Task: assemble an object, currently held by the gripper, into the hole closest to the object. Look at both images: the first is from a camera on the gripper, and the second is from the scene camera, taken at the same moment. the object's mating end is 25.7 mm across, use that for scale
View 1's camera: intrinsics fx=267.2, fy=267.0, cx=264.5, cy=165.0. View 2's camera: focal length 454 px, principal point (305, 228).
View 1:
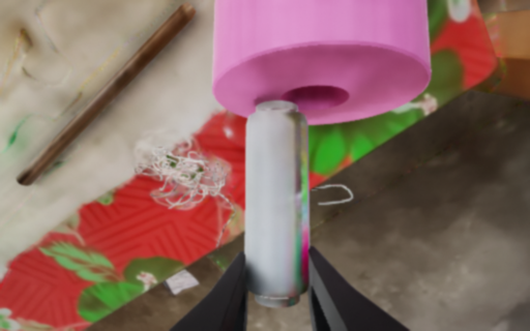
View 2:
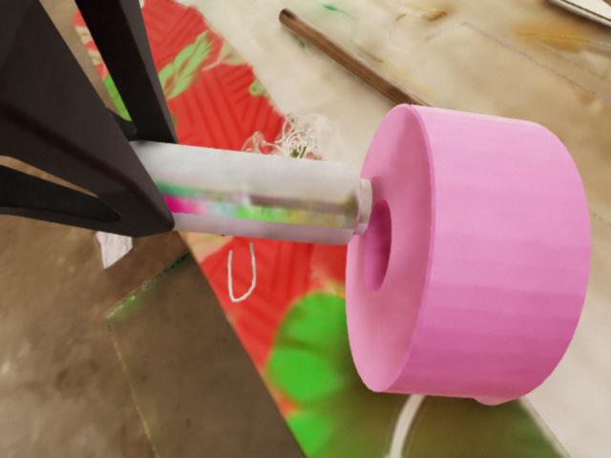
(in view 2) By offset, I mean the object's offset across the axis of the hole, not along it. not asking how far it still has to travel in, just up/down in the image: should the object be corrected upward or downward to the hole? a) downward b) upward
a

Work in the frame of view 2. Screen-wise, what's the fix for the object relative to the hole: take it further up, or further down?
Take it further down on the screen.

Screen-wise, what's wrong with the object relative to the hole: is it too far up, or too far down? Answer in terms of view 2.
It's too far up on the screen.

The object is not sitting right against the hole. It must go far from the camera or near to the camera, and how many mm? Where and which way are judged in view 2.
Near to the camera, by 10.6 mm.

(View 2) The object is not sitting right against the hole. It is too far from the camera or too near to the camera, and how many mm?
Too far from the camera, by 10.6 mm.

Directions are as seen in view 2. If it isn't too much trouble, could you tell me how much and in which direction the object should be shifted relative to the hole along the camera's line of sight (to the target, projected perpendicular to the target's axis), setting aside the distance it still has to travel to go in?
10.6 mm toward the camera
